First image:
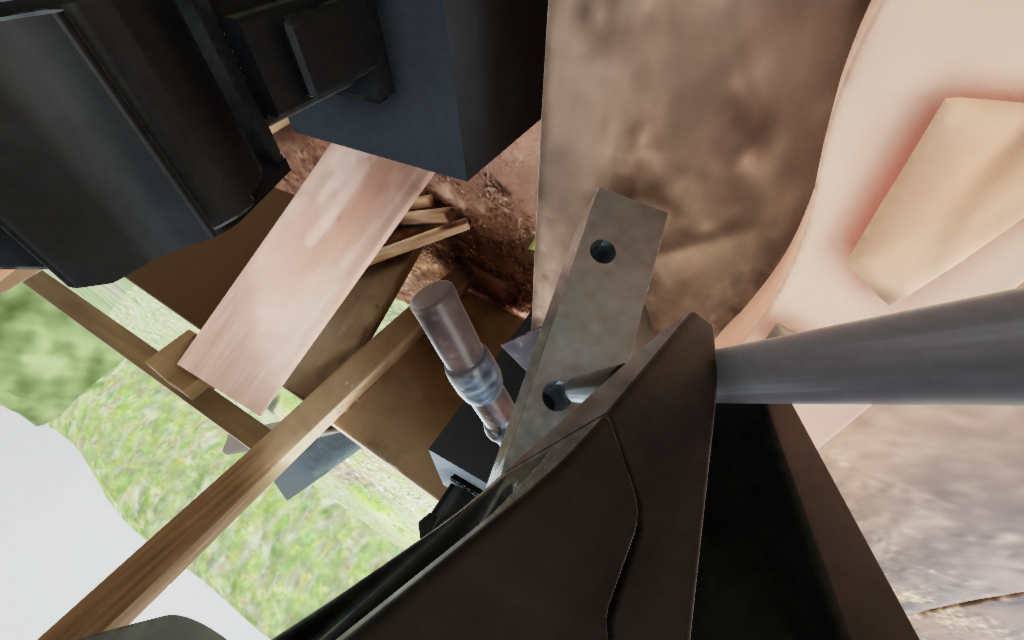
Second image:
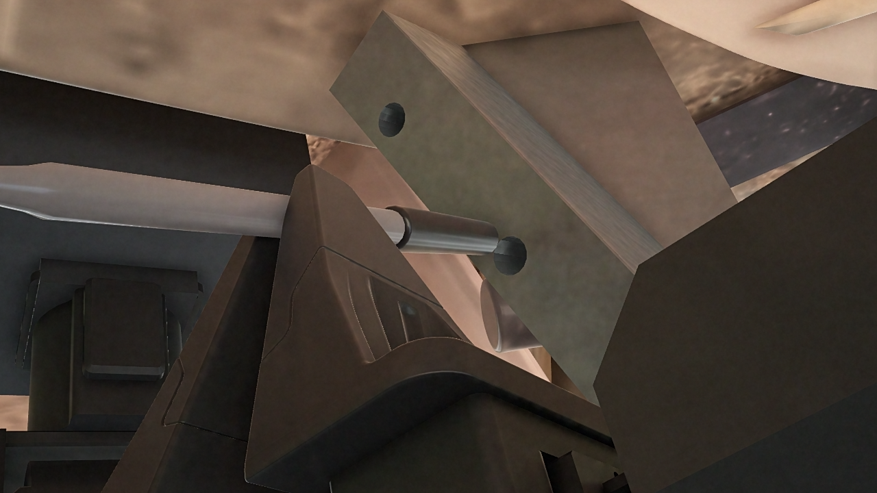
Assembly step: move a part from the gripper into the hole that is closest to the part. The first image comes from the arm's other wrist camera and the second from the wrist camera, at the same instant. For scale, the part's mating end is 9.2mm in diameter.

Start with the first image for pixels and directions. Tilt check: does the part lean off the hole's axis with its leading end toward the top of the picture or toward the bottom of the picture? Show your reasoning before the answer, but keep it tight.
Leading end at (576, 389)
50 mm back along its center line: (644, 383)
If it were straight, that would be at (641, 350)
The difference has a component of 33.1 px toward the bottom of the picture
At about 4.93 px/mm, that's 33.1 / 4.93 = 6.7 mm
Its tail end leans asin(6.7 / 50) = 8° that way, so its leading end points toward the top of the picture
=> up
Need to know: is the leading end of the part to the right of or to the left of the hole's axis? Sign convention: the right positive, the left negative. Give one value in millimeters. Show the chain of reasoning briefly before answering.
Leading end at (576, 389), hole at (557, 395)
Gap along the axis ≈ 13.1 mm
Pushed straight in, it lands at (566, 396)
Its miss has a component of 9.8 px to the right
Scale that way ≈ 2.88 px/mm
Offset = 9.8 / 2.88 = 3.4 mm
=> 3.4
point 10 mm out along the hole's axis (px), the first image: (564, 391)
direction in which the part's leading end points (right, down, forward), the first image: [-0.12, 0.18, 0.98]
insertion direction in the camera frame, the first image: [-0.12, 0.31, 0.94]
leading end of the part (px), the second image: (486, 238)
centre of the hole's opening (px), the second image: (510, 255)
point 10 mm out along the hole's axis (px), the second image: (488, 252)
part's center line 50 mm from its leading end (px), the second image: (371, 226)
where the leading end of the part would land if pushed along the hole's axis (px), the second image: (514, 243)
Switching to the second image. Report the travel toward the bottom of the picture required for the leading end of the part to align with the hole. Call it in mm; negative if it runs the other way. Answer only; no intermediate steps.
3.3
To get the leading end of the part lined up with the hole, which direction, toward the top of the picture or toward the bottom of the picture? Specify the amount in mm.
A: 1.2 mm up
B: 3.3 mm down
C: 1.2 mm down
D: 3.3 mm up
B
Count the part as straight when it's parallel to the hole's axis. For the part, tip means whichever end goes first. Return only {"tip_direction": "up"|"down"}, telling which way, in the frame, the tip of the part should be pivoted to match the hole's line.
{"tip_direction": "down"}
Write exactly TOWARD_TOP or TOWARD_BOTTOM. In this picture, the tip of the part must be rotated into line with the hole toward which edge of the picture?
TOWARD_BOTTOM
